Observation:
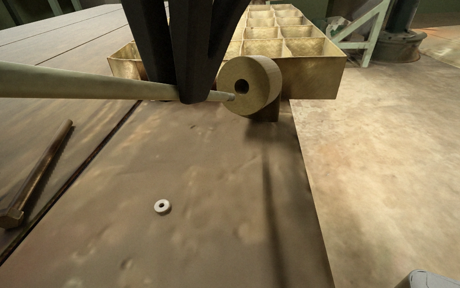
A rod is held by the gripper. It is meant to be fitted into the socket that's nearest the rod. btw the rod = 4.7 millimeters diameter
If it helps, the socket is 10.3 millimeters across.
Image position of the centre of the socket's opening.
[241, 87]
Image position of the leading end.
[232, 97]
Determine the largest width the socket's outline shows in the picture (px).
16
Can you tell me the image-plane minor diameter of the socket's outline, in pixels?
15
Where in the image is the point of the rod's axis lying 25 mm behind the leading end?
[219, 96]
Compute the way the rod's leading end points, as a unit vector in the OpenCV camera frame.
[0.28, -0.18, 0.94]
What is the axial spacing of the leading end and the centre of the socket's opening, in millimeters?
13.0
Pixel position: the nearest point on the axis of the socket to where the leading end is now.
[233, 89]
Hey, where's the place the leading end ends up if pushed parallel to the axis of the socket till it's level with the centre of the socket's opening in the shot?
[241, 94]
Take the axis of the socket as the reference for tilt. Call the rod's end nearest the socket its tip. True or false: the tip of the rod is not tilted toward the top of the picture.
True
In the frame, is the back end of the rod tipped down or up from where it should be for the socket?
up
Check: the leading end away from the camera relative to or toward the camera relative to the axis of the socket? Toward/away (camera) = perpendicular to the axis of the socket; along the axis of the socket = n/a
Away
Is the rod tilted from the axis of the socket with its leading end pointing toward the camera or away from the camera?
Away
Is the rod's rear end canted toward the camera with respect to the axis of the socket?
Yes
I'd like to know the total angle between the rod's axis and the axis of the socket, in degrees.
14
